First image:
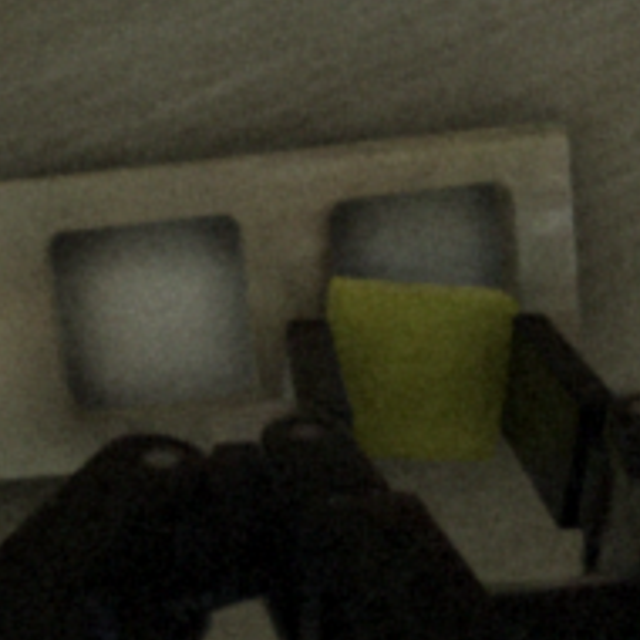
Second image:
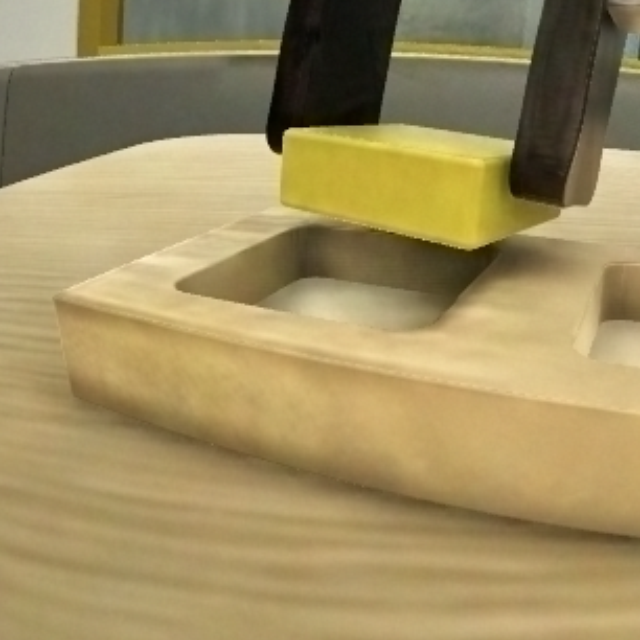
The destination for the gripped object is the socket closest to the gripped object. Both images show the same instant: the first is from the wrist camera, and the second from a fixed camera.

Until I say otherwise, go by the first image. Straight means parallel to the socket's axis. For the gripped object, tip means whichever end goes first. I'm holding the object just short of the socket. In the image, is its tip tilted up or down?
Up

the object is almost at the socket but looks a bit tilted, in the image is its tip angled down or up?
its tip is angled up.

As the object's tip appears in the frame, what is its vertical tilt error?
Tip tilted up

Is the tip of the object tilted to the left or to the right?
The tip is tilted to the right.

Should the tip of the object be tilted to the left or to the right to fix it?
The tip should be tilted to the left.

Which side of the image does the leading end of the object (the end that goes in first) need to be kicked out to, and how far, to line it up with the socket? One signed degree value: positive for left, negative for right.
3°

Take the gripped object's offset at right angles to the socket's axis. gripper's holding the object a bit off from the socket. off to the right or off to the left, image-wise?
to the left

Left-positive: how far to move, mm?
-5.4 mm

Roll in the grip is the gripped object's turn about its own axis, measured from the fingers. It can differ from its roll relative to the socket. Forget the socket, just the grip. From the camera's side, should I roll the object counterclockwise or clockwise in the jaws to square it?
counterclockwise

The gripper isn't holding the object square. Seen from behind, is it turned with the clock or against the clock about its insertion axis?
It's turned with the clock.

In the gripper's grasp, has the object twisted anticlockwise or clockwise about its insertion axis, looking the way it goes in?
Clockwise

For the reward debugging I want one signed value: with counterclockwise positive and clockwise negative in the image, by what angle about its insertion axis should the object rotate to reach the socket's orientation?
11°

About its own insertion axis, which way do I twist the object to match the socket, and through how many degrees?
Counterclockwise, through 11 degrees.

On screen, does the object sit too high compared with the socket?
No

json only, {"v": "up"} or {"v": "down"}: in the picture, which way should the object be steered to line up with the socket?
{"v": "up"}

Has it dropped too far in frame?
Yes
